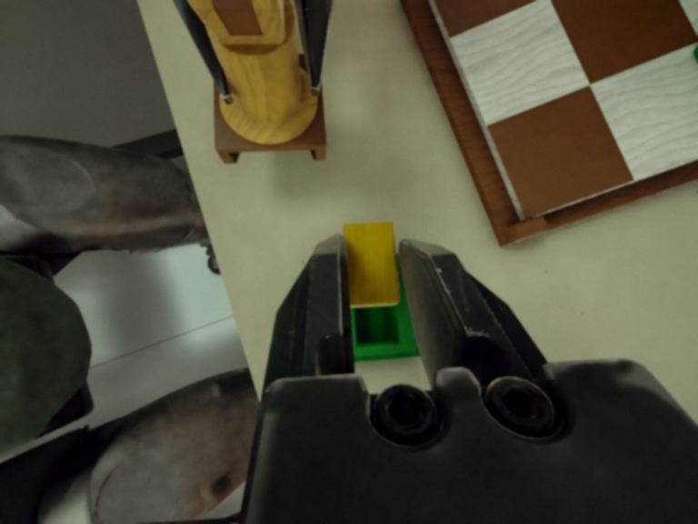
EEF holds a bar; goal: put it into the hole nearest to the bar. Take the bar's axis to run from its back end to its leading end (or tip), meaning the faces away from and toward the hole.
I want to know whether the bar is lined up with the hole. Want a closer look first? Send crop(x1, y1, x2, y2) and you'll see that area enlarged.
crop(250, 190, 500, 440)
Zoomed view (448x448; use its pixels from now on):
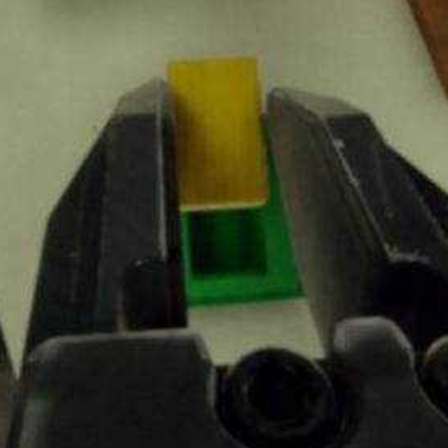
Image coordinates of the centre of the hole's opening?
(224, 216)
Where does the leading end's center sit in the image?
(213, 141)
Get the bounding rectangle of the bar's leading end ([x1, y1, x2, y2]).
[169, 74, 259, 210]
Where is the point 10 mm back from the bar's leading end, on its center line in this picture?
(216, 133)
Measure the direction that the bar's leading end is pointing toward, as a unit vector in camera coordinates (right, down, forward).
[0.01, 0.17, 0.99]
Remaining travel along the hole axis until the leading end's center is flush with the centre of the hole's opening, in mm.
Can't tell exactly from nearly end-on: roughly 11 to 26 mm. A look from the side would help.
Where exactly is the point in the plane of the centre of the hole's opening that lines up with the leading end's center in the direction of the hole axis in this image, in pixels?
(201, 154)
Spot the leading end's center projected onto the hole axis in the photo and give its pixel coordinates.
(241, 214)
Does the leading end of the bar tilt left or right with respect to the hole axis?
Right
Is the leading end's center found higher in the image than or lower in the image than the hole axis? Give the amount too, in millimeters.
Higher, 14.1 mm
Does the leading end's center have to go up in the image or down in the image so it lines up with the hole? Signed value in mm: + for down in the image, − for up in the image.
14.1
